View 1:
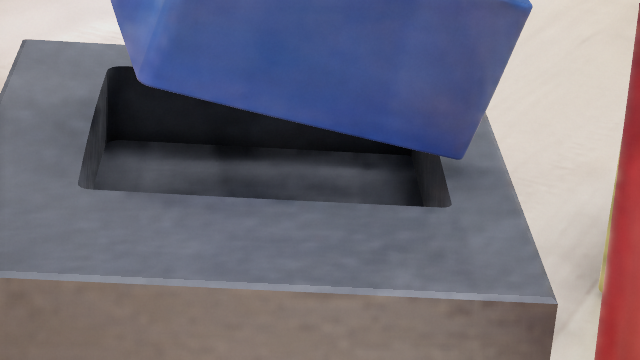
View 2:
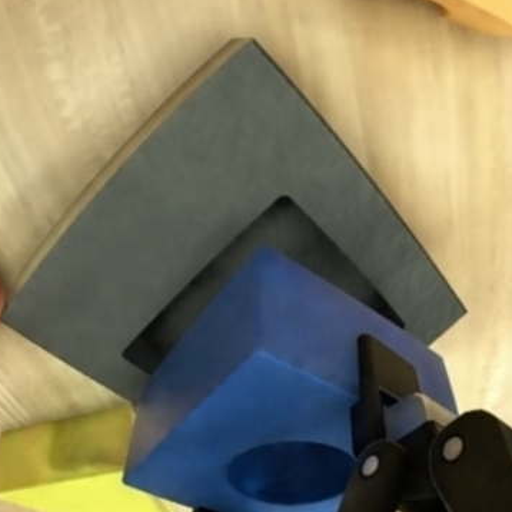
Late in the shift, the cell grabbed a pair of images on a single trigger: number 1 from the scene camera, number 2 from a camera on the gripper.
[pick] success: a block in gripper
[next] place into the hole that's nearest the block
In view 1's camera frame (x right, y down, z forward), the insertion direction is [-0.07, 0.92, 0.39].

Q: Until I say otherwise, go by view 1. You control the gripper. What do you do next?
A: Swing the block's back end 17° to the left and 3° away from the viewer, pivoting on its leading end. Roll it 13° clockwise, as seen from its back end. Then push it straight in.
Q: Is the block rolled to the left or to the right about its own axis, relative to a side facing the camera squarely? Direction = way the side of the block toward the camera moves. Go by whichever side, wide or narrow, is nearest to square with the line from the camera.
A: right
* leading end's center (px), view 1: (269,47)
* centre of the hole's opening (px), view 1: (264,130)
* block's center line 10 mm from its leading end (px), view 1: (285,8)
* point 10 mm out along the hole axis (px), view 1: (267,89)
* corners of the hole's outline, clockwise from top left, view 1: (106,65), (419,82), (454,208), (74,189)
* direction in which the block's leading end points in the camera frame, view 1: [-0.36, 0.84, 0.40]
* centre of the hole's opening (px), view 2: (274,340)
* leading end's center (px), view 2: (290,376)
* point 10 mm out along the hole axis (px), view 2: (281,357)
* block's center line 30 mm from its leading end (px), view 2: (292,454)
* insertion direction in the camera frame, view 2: [-0.29, -0.54, 0.79]
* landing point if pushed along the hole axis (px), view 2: (275,341)
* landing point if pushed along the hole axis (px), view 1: (264,129)
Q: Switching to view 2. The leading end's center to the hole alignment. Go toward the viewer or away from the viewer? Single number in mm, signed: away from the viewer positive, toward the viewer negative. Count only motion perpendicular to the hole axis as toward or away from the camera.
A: -0.6
